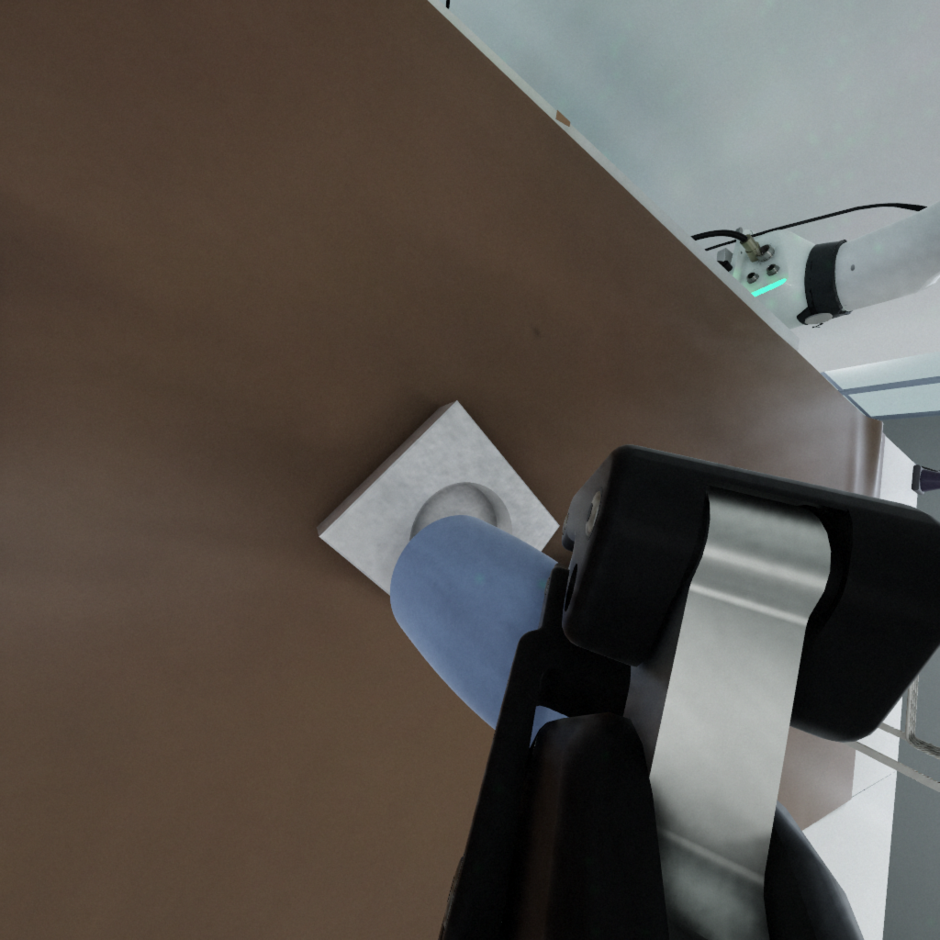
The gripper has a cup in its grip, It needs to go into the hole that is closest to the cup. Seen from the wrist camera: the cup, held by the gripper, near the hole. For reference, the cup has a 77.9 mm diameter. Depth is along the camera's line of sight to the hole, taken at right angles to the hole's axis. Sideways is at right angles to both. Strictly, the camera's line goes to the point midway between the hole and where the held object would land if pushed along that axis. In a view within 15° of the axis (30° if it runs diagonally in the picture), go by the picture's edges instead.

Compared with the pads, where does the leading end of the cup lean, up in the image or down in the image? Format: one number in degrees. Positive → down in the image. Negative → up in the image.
+2.6

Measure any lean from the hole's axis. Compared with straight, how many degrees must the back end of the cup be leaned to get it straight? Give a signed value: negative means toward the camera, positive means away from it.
-5.3°

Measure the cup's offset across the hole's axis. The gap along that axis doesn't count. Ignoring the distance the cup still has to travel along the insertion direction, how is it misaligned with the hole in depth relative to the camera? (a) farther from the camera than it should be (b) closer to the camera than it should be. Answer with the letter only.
b

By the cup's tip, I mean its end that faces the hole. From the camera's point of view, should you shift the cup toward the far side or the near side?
The far side
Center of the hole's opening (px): (464,539)
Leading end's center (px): (453,578)
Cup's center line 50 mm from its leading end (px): (502,618)
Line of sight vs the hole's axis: 29.0°
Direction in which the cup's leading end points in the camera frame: [-0.51, -0.09, 0.86]
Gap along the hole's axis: 30.2 mm
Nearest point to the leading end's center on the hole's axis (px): (486,548)
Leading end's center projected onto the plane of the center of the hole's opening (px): (434,565)
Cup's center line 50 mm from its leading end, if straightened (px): (497,611)
